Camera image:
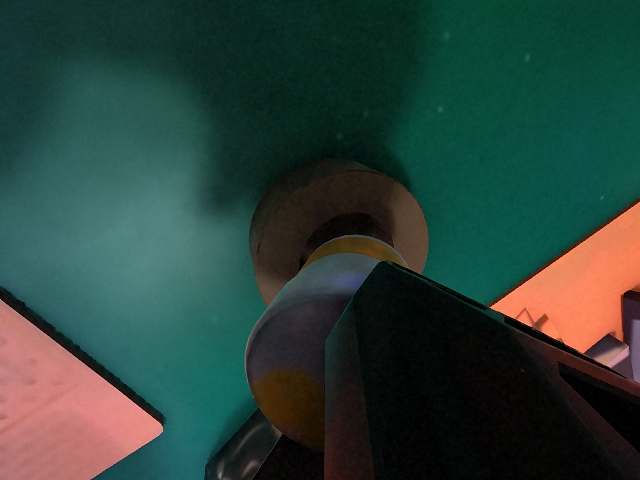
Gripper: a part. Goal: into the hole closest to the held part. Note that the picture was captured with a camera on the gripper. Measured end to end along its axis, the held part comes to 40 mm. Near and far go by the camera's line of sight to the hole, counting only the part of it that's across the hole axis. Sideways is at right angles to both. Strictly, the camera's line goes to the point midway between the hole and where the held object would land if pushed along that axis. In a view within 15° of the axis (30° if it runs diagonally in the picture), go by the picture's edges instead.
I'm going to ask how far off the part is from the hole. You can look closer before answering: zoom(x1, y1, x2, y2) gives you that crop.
zoom(260, 150, 480, 370)
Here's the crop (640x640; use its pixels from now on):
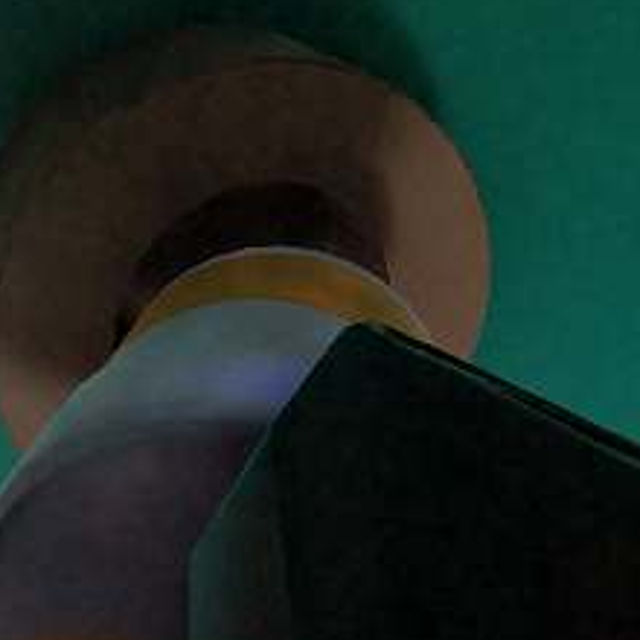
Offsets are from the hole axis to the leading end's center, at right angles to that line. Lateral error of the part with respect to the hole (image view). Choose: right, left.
Left
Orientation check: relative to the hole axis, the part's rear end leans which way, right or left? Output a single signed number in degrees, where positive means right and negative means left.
-19
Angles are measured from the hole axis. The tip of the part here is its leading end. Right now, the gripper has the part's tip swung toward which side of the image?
Right
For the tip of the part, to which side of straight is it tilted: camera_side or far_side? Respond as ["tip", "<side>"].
["tip", "far_side"]
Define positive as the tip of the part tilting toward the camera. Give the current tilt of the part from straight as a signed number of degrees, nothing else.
-21
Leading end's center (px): (279, 399)
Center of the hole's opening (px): (256, 325)
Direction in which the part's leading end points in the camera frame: [0.20, -0.30, 0.93]
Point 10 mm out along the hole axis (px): (291, 368)
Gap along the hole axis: 1.48 cm
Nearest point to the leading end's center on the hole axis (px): (310, 392)
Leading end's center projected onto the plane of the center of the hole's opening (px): (228, 331)
